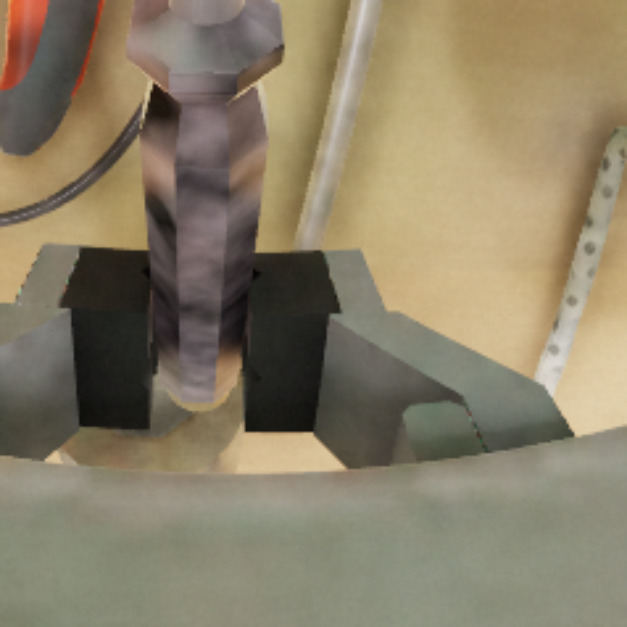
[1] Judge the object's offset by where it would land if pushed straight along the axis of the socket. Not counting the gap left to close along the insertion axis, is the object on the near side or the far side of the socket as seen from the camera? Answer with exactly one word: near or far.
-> near
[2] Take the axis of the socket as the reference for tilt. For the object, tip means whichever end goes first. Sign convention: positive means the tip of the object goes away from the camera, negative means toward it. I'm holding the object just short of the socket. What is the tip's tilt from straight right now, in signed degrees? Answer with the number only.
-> 4
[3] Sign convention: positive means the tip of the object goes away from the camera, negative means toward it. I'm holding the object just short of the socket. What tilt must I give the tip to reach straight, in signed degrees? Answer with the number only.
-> -4
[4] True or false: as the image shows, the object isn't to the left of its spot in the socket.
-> True
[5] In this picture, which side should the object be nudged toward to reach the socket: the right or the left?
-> It should be nudged toward the left.
